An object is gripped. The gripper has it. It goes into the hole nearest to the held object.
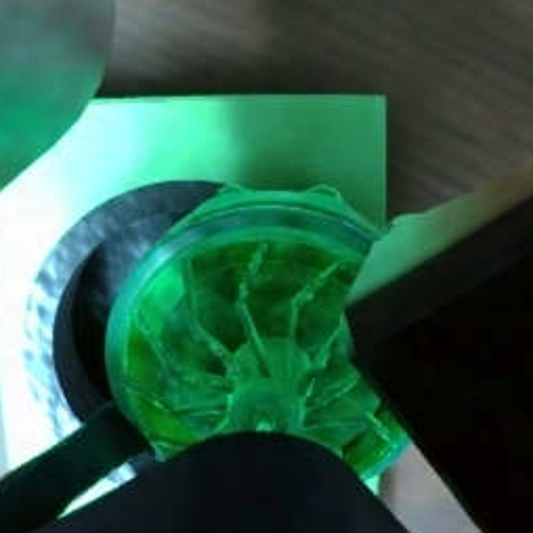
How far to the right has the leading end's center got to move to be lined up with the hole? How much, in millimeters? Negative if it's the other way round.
-15.9

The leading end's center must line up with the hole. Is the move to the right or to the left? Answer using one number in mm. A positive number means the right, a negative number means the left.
-15.9

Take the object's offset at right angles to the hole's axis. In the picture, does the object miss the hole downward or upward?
It misses upward in the picture.

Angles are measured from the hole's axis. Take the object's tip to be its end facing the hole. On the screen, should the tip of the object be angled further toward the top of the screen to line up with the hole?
No

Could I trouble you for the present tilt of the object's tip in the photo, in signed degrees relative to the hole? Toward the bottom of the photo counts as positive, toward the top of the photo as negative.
-12°

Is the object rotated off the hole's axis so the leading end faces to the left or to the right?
Right
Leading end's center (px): (278, 313)
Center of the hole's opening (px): (189, 350)
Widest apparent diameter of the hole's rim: 274 px
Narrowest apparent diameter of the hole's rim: 262 px
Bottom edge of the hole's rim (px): (191, 475)
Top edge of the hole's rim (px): (187, 211)
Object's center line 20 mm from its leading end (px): (271, 369)
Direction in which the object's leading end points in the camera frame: [0.11, -0.35, 0.93]
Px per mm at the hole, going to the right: 5.3
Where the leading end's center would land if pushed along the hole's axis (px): (273, 305)
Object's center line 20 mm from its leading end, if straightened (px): (295, 343)
